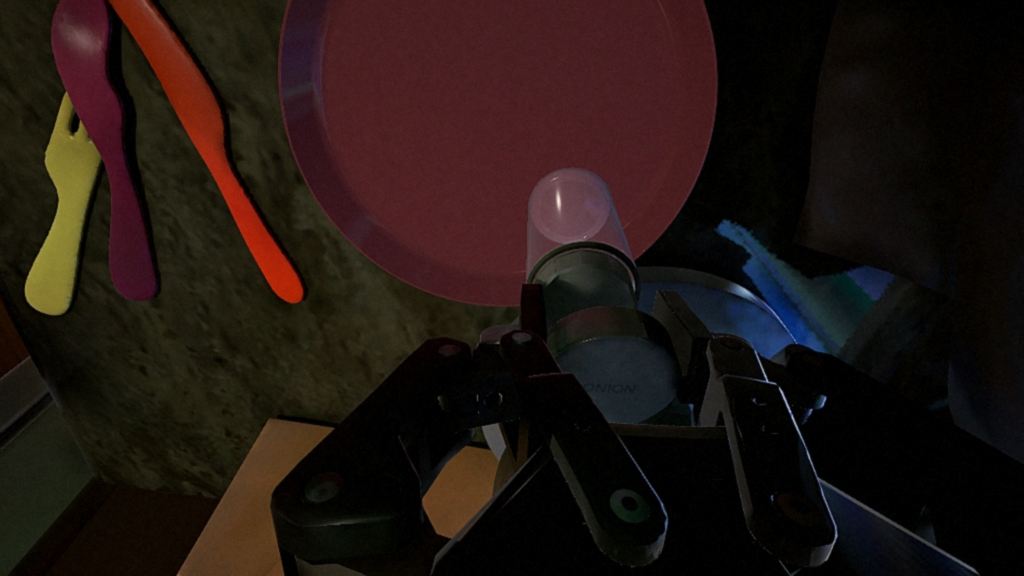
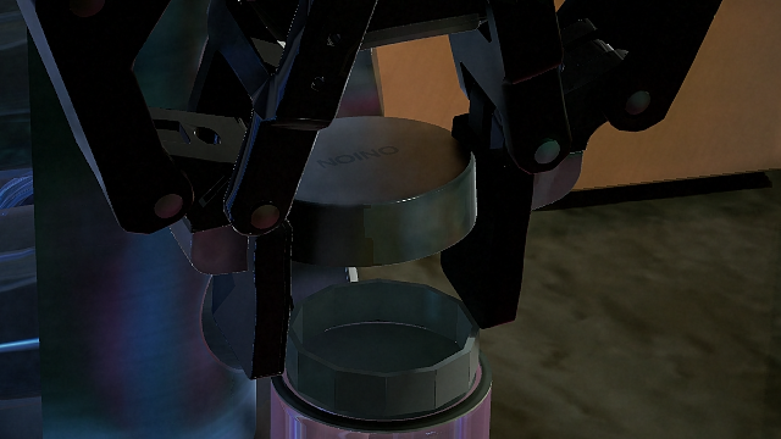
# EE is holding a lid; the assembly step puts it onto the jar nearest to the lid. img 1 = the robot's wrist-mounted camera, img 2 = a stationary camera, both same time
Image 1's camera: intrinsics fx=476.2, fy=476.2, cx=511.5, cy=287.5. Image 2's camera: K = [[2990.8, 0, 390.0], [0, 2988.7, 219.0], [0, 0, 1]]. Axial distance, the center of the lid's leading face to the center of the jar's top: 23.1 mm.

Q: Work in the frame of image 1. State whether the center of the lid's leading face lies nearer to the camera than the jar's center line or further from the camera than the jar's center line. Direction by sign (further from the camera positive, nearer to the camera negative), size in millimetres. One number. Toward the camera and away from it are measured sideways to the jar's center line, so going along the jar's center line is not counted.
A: 2.8
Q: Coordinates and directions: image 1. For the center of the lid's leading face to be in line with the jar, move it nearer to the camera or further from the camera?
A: Nearer
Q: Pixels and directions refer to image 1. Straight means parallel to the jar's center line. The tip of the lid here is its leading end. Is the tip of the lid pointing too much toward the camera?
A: Yes
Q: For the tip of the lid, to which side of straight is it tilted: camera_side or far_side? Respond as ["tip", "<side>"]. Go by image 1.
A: ["tip", "camera_side"]
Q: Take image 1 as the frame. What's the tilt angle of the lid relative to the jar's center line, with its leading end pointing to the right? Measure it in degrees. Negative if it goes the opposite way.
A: 0
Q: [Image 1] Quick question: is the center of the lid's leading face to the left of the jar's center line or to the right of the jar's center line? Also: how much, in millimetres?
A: Right, 3.3 mm
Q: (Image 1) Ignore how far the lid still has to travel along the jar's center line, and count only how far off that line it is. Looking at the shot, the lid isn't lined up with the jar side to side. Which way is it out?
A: Right
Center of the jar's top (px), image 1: x=584, y=308
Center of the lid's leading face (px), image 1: x=602, y=356
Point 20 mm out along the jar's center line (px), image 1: x=590, y=344
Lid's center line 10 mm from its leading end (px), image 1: x=607, y=380
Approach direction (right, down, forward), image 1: [0.04, -0.56, 0.83]
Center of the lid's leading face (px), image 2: x=362, y=219
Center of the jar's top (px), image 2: x=382, y=326
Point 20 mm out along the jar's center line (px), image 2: x=384, y=235
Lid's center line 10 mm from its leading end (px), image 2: x=359, y=171
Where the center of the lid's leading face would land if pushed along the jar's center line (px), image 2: x=360, y=325
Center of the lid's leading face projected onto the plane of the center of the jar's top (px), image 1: x=594, y=313
